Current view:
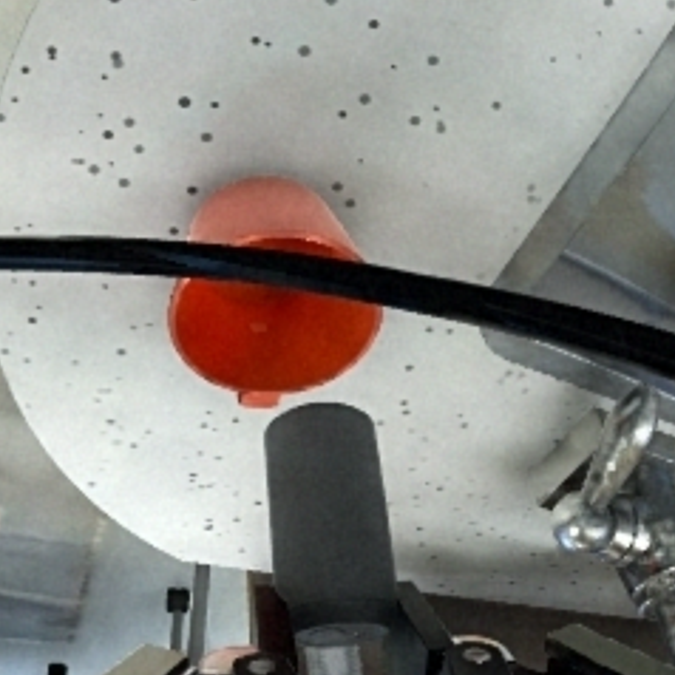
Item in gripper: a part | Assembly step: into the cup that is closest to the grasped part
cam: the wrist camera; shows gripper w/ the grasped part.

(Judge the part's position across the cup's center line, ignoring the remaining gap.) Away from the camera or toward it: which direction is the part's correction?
Toward the camera.

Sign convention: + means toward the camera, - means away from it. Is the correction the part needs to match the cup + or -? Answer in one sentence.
The correction is +.

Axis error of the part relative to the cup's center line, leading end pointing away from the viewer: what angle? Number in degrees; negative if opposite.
-10

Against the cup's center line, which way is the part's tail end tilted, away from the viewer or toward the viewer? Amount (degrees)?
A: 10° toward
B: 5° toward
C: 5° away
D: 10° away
D

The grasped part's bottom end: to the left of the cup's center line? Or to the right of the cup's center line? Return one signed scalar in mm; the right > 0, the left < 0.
5.9

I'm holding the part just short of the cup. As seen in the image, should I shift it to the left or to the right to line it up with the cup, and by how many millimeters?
To the left, 5.9 mm

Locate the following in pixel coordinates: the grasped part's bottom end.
(318, 427)

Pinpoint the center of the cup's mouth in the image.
(276, 321)

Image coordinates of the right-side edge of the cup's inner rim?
(376, 306)

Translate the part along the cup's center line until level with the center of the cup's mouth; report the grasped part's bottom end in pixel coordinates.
(304, 349)

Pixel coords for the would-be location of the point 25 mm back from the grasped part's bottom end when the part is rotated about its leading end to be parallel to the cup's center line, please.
(332, 509)
